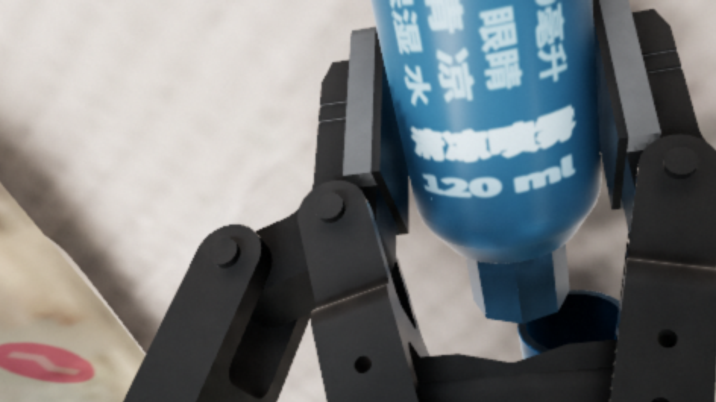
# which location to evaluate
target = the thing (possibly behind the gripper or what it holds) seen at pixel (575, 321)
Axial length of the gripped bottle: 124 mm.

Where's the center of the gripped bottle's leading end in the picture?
[521, 295]
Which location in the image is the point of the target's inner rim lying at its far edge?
[571, 293]
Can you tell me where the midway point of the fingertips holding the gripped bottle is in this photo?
[490, 61]
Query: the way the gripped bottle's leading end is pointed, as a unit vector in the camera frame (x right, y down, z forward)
[0.18, 0.83, 0.52]
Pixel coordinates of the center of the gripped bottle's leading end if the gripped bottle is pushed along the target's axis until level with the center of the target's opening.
[525, 332]
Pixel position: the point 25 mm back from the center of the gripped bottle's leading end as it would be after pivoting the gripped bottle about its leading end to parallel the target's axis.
[510, 199]
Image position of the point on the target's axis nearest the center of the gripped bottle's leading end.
[572, 284]
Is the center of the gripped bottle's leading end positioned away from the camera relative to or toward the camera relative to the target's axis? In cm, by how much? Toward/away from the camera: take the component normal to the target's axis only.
0.3 cm toward
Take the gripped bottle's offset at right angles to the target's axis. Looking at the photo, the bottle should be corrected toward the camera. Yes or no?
No
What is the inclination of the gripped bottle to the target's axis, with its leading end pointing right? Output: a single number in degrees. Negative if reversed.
1
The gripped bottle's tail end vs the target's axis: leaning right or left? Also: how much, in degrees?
1 degree left
